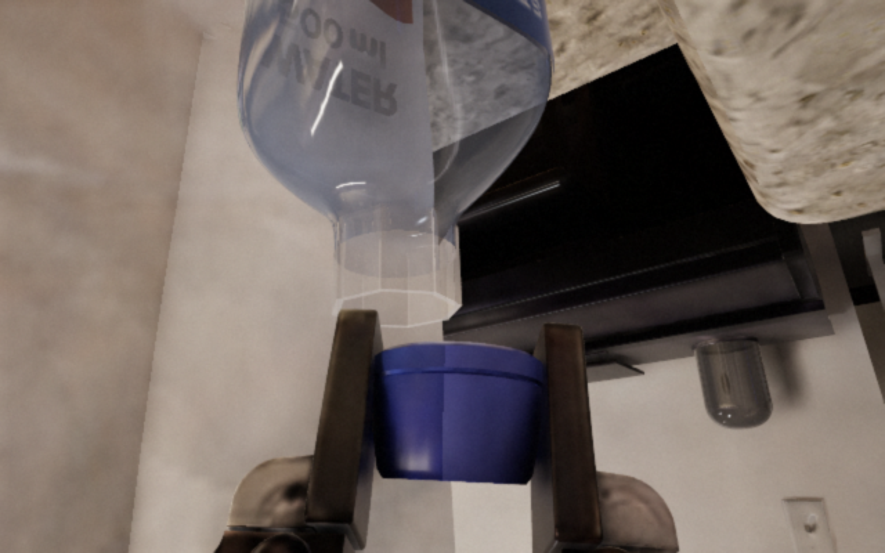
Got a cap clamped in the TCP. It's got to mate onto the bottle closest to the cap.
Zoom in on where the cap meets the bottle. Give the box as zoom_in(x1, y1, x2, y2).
zoom_in(260, 63, 750, 553)
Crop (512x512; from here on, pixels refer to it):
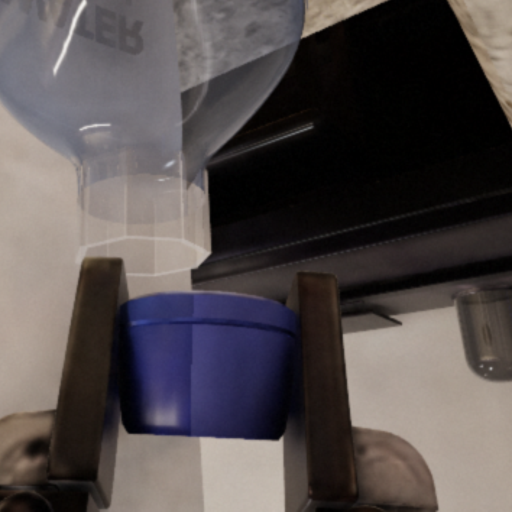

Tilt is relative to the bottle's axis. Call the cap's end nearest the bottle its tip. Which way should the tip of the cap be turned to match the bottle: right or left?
Left

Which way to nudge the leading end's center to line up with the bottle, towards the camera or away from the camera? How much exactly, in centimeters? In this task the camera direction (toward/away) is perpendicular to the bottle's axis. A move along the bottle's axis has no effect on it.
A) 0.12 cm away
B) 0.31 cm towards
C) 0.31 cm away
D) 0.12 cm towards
C

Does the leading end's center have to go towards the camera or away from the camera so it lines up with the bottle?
away
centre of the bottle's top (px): (142, 258)
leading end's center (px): (207, 309)
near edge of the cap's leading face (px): (212, 288)
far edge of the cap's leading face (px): (203, 325)

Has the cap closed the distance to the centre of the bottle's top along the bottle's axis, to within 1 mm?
no
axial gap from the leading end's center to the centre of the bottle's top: 1.10 cm
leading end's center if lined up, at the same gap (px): (143, 315)
